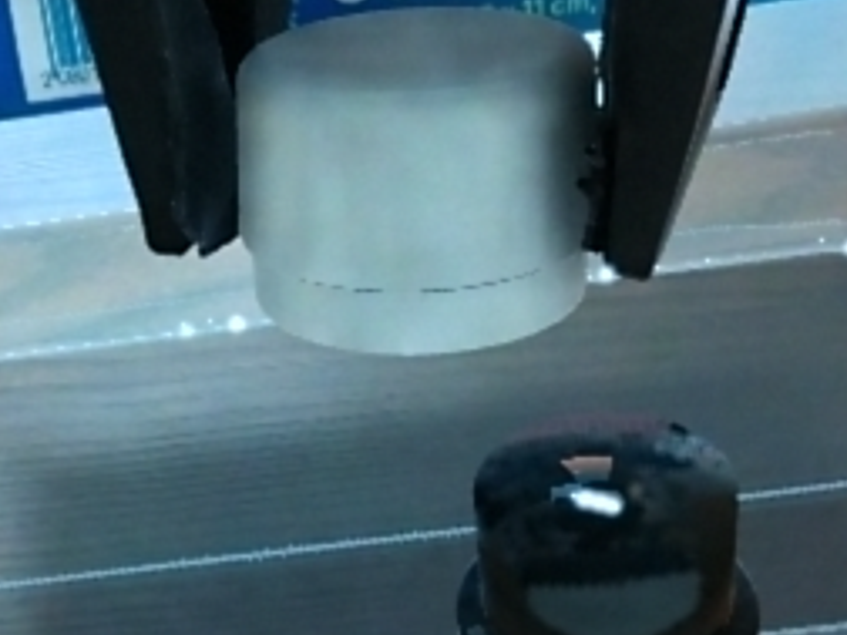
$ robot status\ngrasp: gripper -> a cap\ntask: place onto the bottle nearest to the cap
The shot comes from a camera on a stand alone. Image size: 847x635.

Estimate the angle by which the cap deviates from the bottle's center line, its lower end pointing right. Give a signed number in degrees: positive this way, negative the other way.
-3
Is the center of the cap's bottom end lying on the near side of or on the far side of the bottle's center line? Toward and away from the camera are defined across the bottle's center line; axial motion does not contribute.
Far side
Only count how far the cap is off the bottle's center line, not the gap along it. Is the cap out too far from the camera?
Yes
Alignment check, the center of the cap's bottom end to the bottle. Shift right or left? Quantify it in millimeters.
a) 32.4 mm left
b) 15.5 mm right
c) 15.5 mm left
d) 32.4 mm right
b
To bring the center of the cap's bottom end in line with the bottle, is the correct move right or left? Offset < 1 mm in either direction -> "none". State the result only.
Right
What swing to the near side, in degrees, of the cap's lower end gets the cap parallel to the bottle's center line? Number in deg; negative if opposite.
-9
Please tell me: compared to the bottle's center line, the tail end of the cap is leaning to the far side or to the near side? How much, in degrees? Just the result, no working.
9 degrees to the far side
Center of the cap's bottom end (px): (418,285)
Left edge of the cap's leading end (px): (256,289)
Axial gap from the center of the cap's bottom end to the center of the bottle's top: 22.0 mm
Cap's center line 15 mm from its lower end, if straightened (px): (403,131)
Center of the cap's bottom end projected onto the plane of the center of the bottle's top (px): (436,478)
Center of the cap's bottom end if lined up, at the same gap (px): (601,288)
